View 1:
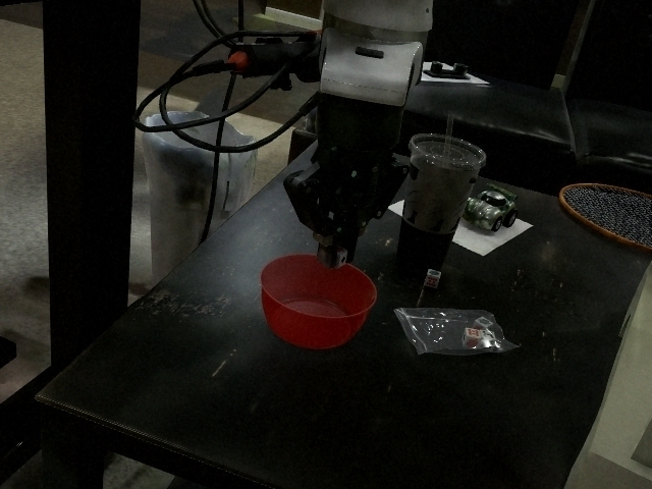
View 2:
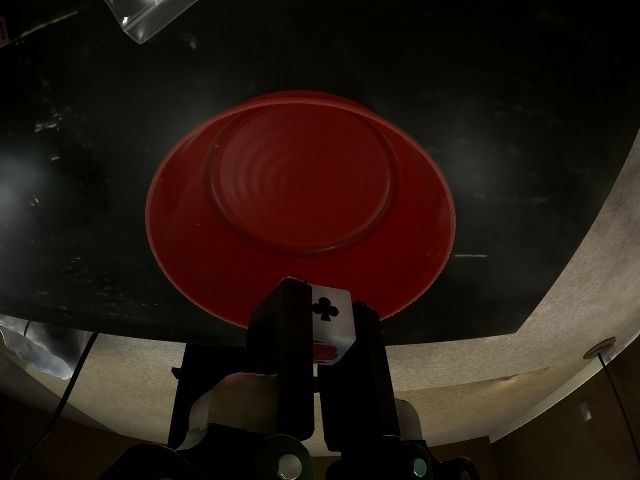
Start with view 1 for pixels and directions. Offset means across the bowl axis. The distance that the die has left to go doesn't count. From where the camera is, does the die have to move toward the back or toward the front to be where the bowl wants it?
back

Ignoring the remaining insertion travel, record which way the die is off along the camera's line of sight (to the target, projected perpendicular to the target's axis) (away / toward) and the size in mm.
Toward, 8.0 mm

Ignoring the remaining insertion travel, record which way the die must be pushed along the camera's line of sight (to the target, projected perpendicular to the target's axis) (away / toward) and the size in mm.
Away, 8.0 mm

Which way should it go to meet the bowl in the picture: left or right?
Left

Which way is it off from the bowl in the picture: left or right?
Right

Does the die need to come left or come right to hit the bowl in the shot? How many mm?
Left, 11.7 mm
